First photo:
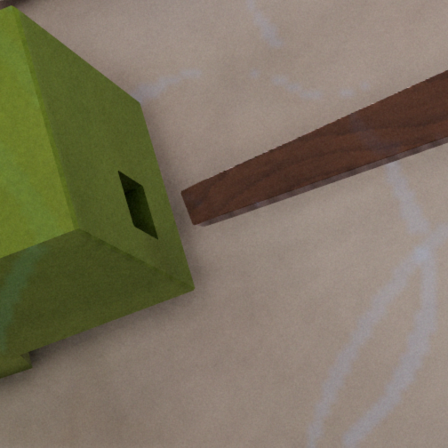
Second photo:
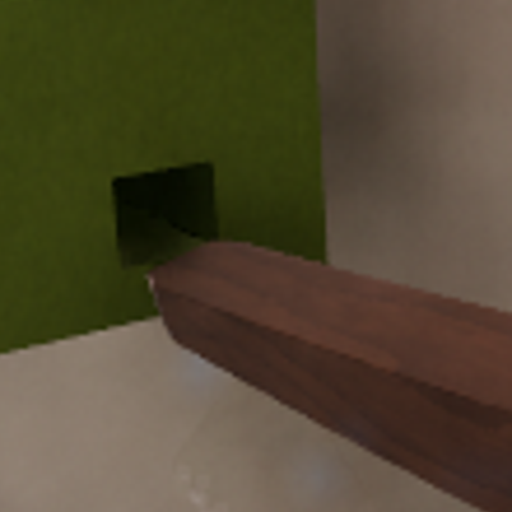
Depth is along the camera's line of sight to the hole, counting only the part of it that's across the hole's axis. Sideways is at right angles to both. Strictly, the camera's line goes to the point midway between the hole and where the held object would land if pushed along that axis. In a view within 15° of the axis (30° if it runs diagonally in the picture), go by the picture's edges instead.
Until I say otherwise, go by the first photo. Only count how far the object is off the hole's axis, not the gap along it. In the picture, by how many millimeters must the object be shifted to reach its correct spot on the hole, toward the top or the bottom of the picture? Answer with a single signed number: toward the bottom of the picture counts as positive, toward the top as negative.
-4.1 mm

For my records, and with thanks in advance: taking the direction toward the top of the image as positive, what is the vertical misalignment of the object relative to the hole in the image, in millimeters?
-4.1 mm

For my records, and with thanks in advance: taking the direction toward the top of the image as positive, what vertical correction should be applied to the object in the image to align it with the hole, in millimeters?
+4.1 mm

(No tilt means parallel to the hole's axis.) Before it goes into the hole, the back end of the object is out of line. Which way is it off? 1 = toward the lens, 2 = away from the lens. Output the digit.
2

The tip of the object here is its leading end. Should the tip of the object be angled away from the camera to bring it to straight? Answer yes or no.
yes

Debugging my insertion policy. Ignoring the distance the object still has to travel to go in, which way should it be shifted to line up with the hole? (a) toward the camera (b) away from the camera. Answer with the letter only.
b

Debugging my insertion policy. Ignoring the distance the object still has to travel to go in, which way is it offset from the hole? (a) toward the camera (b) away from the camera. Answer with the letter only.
a

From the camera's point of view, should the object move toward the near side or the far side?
Toward the far side.
